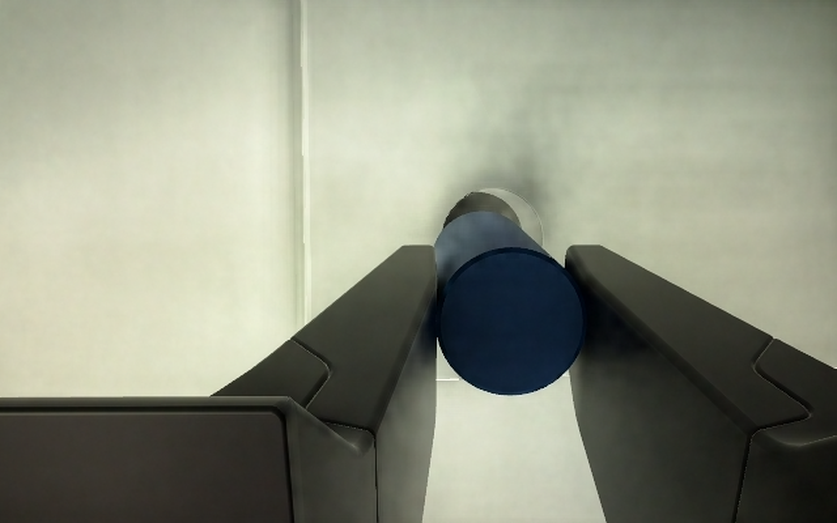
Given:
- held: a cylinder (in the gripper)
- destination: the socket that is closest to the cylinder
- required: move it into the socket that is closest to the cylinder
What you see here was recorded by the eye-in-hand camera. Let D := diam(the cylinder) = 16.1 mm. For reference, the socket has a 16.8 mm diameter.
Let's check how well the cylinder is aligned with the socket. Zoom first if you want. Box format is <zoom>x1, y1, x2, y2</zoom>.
<zoom>300, 10, 680, 390</zoom>
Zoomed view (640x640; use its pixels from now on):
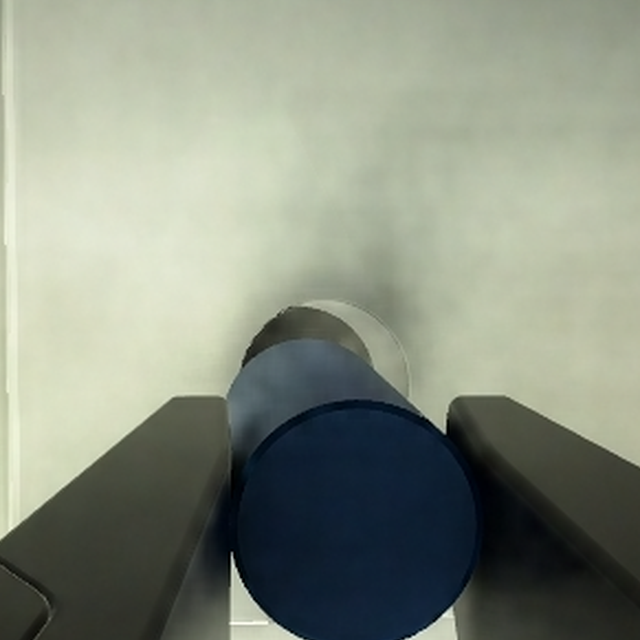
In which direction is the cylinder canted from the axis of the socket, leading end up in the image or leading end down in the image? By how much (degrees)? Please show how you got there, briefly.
Leading end at (306, 423)
30 mm back along its center line: (332, 477)
If it were straight, that would be at (382, 436)
The difference has a component of 40.6 px down in the image
At about 13.33 px/mm, that's 40.6 / 13.33 = 3.0 mm
Its back end leans asin(3.0 / 30) = 6° that way, so its leading end points up in the image
=> 6 degrees up
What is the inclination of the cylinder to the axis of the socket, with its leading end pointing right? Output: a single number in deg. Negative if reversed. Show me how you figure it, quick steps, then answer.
Leading end at (306, 423)
30 mm back along its center line: (332, 477)
If it were straight, that would be at (382, 436)
The difference has a component of 48.4 px left
At about 13.04 px/mm, that's 48.4 / 13.04 = 3.7 mm
Its back end leans asin(3.7 / 30) = 7° that way, so its leading end points right
=> 7
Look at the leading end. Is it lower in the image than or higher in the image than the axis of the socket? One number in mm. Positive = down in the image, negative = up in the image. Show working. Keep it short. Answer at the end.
Leading end at (306, 423), socket at (324, 385)
Gap along the axis ≈ 6.2 mm
Pushed straight in, it lands at (294, 421)
Its miss has a component of 35.8 px down in the image
Scale that way ≈ 10.19 px/mm
Offset = 35.8 / 10.19 = 3.5 mm
=> 3.5
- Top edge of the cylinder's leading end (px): (307, 338)
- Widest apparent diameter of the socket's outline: 172 px
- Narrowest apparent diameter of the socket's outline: 164 px
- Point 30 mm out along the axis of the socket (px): (400, 388)
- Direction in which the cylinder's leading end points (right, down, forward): [0.00, -0.13, 0.99]
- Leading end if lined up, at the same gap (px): (337, 386)
